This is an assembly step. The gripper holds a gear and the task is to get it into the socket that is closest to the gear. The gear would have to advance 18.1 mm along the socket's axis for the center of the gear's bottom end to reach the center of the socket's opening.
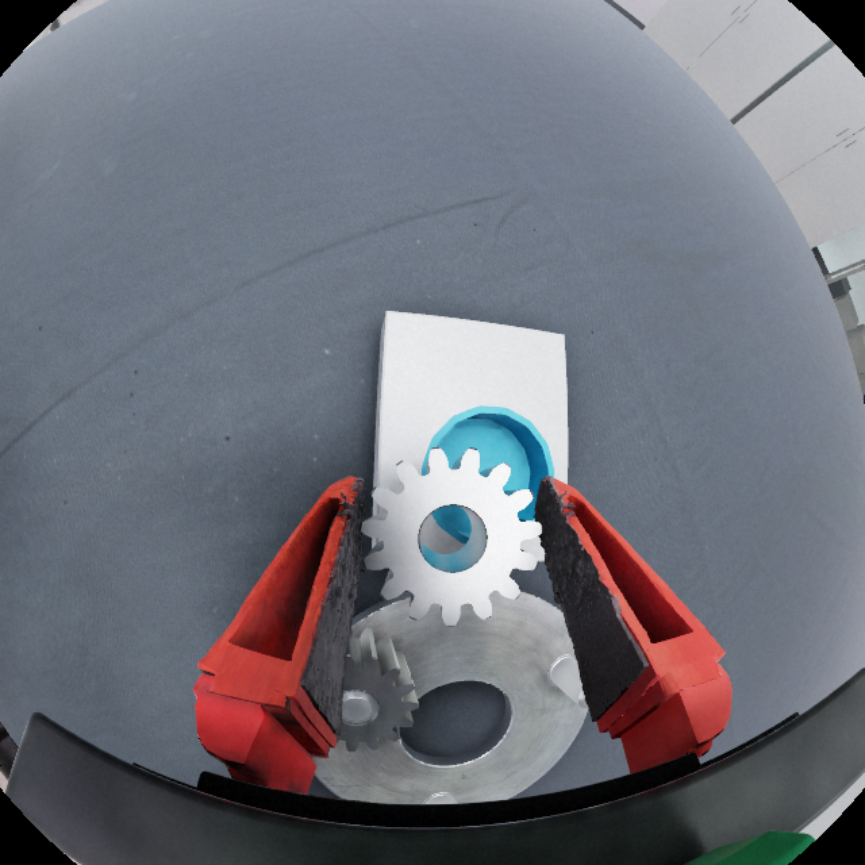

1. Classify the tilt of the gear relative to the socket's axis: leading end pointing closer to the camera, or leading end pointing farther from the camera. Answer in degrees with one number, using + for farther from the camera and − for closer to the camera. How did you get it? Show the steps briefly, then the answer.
Leading end at (445, 528)
20 mm back along its center line: (451, 536)
If it were straight, that would be at (465, 540)
The difference has a component of 14.9 px closer to the camera
At about 3.97 px/mm, that's 14.9 / 3.97 = 3.8 mm
Its tail end leans asin(3.8 / 20) = 11° that way, so its leading end points farther from the camera
=> 11
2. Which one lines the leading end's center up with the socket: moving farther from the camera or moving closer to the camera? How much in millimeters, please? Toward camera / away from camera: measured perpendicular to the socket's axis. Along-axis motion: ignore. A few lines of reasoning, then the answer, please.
Leading end at (445, 528), socket at (492, 476)
Gap along the axis ≈ 18.1 mm
Pushed straight in, it lands at (431, 520)
Its miss has a component of 48.7 px closer to the camera
Scale that way ≈ 2.79 px/mm
Offset = 48.7 / 2.79 = 17.5 mm
=> farther, 17.5 mm
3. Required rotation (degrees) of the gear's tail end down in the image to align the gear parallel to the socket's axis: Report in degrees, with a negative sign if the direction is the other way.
1
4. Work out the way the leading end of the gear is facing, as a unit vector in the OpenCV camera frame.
[-0.04, 0.15, 0.99]
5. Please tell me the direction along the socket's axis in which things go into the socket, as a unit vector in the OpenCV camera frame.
[-0.22, 0.10, 0.97]
